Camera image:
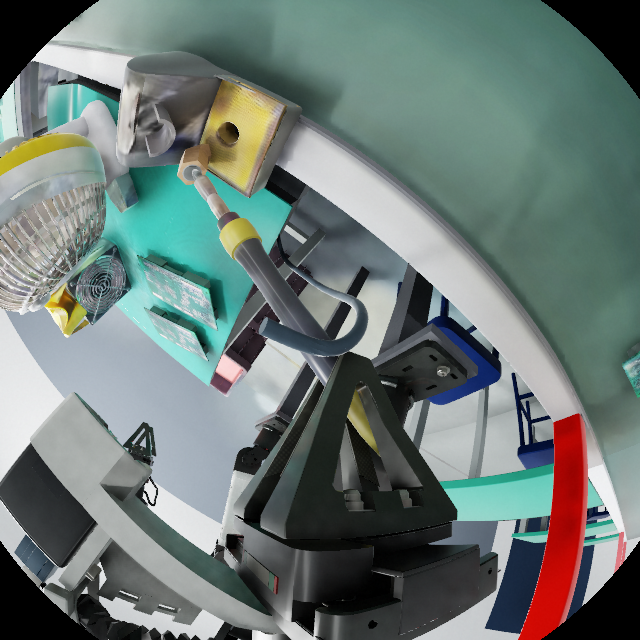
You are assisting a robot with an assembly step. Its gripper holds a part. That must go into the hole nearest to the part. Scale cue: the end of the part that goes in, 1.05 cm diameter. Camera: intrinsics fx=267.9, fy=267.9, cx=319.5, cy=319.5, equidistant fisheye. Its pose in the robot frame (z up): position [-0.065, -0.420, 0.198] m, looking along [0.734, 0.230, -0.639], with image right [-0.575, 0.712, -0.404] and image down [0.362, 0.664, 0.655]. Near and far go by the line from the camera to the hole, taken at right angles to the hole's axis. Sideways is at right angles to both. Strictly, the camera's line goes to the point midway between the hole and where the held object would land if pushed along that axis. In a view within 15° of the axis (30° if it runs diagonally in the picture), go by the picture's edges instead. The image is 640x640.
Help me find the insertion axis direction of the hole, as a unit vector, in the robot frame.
[0.16, -0.67, -0.72]

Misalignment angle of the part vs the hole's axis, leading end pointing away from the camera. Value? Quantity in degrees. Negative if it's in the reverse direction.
-2

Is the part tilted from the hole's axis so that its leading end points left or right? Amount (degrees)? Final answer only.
left, 22°

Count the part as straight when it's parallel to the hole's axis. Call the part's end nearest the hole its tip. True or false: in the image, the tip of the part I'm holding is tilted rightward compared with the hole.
False

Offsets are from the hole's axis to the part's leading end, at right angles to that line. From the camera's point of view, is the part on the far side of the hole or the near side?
The near side

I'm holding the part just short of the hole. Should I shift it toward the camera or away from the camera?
I should shift it away from the camera.

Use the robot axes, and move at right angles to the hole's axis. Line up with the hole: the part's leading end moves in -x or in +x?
+x

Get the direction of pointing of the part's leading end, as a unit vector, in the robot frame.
[0.19, -0.90, -0.40]

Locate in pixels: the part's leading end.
(193, 170)

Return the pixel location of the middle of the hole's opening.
(192, 173)

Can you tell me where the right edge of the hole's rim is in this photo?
(200, 173)

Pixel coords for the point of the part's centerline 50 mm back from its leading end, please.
(221, 210)

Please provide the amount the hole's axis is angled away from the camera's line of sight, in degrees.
29°

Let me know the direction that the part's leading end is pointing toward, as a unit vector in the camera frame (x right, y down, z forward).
[-0.58, -0.79, 0.19]

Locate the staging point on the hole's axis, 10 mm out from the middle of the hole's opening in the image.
(191, 180)
